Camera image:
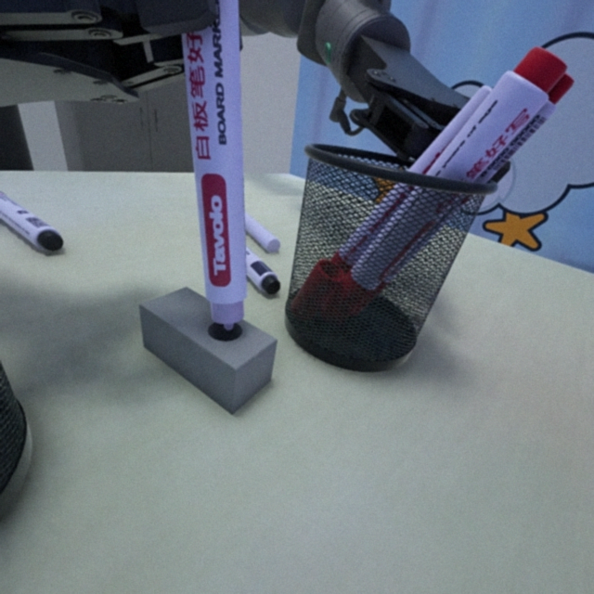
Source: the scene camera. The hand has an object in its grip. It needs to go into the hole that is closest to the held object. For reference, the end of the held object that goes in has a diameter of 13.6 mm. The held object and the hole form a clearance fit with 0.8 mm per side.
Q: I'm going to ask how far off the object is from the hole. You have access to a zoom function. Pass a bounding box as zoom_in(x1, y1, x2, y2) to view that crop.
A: zoom_in(130, 240, 290, 400)
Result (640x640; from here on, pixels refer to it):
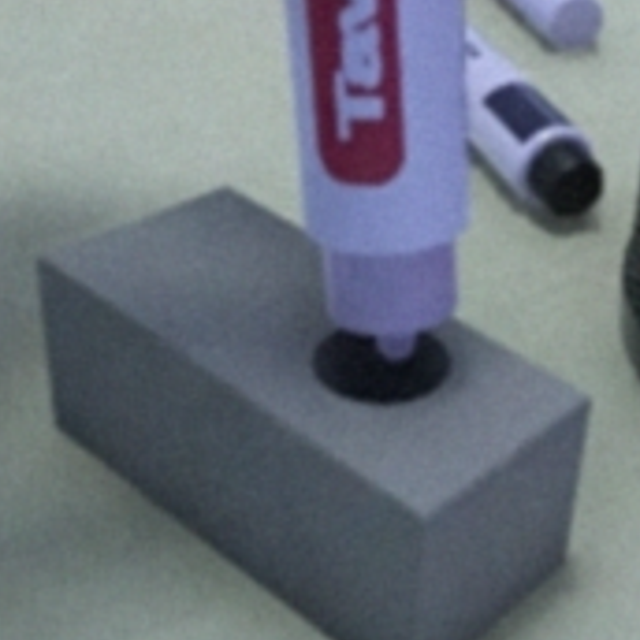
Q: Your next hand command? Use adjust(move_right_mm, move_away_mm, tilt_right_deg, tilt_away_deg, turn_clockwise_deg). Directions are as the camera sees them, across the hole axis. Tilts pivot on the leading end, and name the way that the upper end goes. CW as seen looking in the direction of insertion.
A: adjust(-1.5, 1.1, 6, -7, 0)
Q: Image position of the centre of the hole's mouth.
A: [382, 361]
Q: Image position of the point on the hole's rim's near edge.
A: [379, 405]
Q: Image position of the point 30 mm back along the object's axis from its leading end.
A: [381, 97]
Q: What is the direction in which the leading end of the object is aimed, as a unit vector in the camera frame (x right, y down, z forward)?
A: [-0.04, 0.91, 0.41]
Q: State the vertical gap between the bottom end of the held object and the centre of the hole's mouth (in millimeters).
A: 1.4 mm
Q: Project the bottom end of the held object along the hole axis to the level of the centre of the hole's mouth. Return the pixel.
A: [396, 367]
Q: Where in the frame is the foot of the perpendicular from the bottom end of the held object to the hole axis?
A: [383, 350]
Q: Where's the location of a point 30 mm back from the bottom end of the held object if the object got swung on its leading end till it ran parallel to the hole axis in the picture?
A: [412, 113]
